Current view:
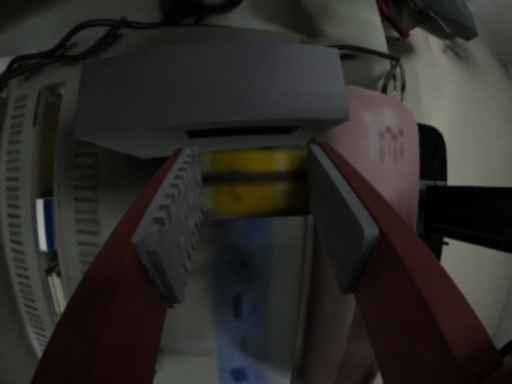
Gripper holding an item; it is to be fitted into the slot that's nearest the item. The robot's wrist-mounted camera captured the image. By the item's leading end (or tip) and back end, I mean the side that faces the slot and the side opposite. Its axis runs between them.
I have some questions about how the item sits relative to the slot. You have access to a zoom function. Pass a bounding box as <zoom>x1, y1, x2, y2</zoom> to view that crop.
<zoom>160, 10, 410, 260</zoom>
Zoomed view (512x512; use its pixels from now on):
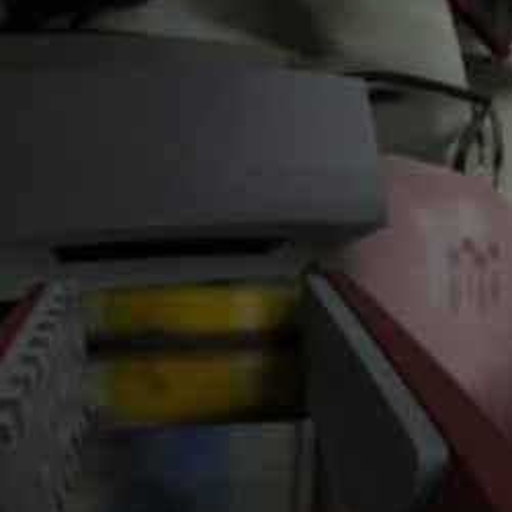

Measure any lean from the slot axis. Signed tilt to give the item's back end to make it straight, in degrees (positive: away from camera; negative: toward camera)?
+4.0°

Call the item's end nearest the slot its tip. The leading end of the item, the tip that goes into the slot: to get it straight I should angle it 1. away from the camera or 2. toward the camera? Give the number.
2

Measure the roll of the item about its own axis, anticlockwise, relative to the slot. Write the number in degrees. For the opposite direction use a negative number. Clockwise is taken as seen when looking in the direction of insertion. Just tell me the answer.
8.6

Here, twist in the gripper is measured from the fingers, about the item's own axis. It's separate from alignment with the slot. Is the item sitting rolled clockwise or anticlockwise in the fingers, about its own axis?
anticlockwise

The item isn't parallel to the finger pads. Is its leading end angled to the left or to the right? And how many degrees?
left, 1.6°

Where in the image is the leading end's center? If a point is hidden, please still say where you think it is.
(189, 287)

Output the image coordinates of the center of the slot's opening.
(167, 248)

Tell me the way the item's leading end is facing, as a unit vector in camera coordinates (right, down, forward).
[-0.07, -1.00, 0.03]

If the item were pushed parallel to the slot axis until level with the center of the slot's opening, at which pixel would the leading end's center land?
(187, 247)

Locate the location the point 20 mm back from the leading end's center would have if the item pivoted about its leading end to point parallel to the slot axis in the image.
(197, 408)

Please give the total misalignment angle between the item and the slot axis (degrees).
4.0°
